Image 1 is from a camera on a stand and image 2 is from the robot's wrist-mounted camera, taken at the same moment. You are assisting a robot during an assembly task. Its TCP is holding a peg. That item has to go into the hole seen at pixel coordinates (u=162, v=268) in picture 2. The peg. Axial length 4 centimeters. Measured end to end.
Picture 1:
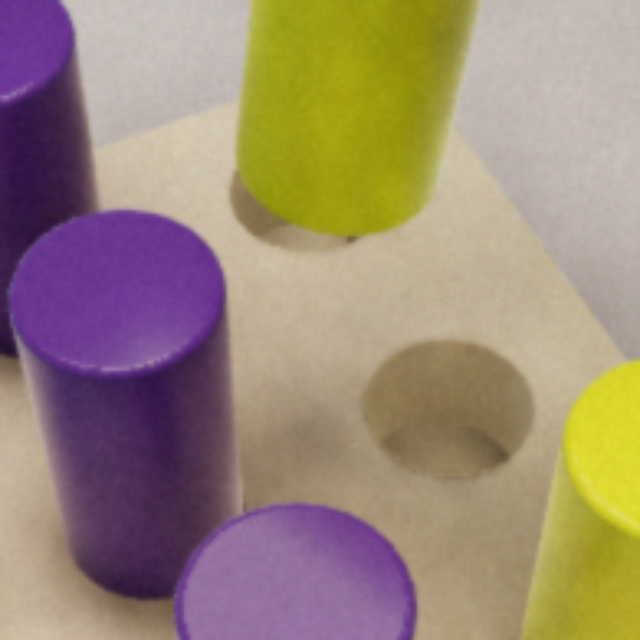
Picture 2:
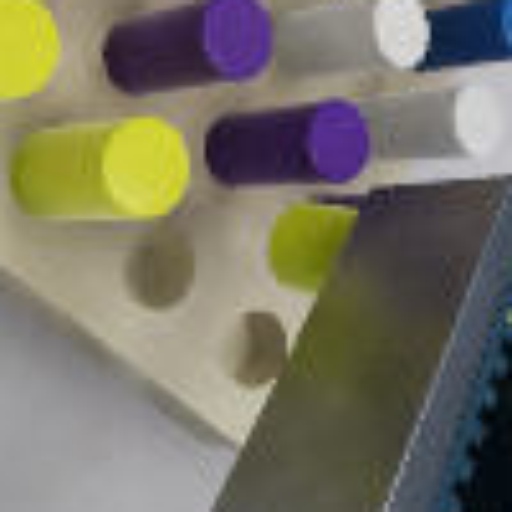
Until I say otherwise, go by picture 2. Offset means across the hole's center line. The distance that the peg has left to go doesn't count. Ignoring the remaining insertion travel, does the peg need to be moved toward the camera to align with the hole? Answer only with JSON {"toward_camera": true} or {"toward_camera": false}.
{"toward_camera": true}
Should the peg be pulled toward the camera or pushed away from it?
pulled
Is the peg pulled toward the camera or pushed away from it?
pushed
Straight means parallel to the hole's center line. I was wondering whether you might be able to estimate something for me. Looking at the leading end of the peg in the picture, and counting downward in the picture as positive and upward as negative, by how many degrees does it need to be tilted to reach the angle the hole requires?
+7°
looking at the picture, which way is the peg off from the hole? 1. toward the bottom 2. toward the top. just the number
2
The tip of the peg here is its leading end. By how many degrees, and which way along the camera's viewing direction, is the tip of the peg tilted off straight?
4° away from the camera
